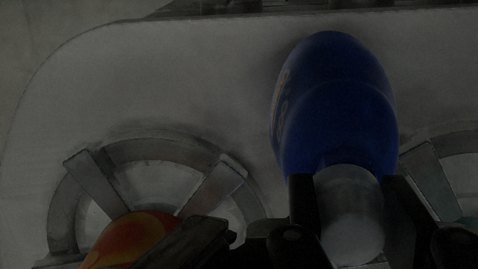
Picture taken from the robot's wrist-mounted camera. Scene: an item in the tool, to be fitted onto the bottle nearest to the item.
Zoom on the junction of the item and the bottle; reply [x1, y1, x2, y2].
[280, 119, 430, 269]
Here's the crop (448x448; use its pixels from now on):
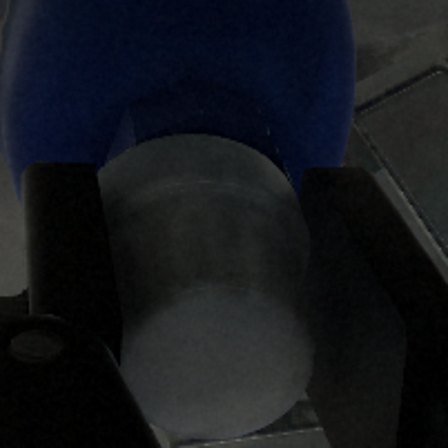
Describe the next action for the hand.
Swing the item's rear end 7.7° nearer to the camera, pivoting on its leading end. Shift the item 2.7 mm to the right and 2.1 mm nearer to the camera. Then push it straight on.
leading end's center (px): (184, 230)
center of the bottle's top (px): (202, 196)
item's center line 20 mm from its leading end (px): (211, 344)
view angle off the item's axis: 33.8°
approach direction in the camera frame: [0.08, -0.33, 0.94]
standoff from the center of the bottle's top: 2.9 mm
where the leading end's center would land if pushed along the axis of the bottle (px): (182, 219)
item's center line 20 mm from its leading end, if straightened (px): (206, 320)
